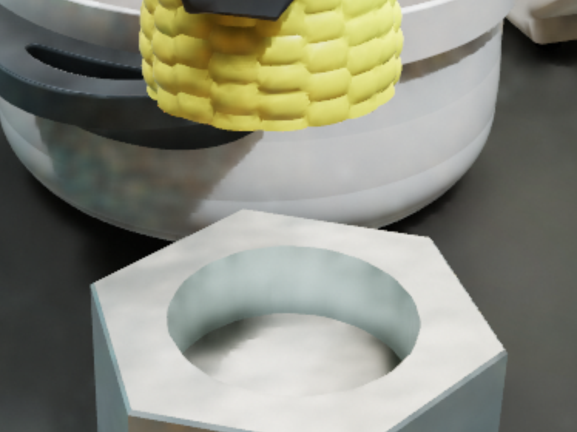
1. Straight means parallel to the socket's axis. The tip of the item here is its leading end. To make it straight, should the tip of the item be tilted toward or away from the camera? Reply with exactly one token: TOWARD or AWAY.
AWAY
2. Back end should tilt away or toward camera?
toward
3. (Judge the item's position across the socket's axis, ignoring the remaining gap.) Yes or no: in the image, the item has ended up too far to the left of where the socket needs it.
Yes
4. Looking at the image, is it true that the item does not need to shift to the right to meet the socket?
No
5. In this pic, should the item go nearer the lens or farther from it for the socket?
Nearer
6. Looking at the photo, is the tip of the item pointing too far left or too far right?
It's pointing too far right.
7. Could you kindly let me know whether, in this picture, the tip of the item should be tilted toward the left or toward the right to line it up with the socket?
The tip should be tilted toward the left.
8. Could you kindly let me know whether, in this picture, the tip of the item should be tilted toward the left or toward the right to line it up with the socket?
The tip should be tilted toward the left.
